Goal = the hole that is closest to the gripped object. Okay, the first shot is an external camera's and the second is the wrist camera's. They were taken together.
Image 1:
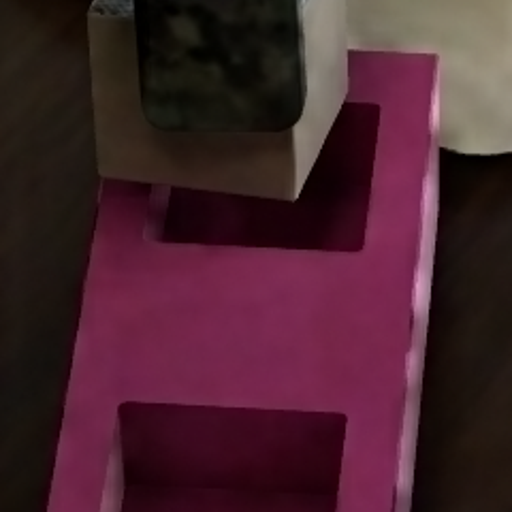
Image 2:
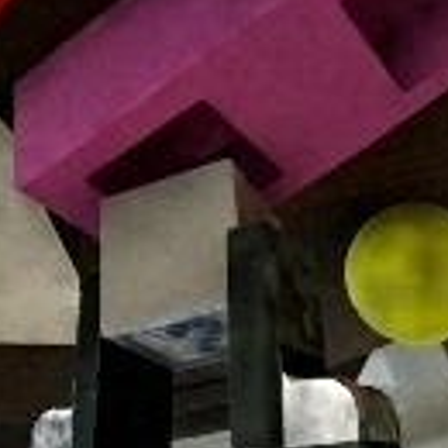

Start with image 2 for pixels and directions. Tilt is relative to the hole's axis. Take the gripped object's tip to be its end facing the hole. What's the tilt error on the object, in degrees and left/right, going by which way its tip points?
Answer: 7° right
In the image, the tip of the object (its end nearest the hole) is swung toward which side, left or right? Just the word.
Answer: right
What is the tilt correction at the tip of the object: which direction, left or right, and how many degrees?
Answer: Left, 7°
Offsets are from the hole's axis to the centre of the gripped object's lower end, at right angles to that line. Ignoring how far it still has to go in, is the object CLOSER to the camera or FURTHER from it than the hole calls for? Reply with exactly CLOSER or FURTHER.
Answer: FURTHER
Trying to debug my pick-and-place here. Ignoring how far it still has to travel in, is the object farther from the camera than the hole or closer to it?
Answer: Farther
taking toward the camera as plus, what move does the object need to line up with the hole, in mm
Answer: +6.6 mm
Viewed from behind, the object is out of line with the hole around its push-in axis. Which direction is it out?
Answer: Clockwise
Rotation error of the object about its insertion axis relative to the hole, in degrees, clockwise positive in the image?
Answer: +10
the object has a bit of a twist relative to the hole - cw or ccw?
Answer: cw
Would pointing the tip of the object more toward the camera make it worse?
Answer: Yes
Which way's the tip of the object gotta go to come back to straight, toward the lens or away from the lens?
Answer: Away
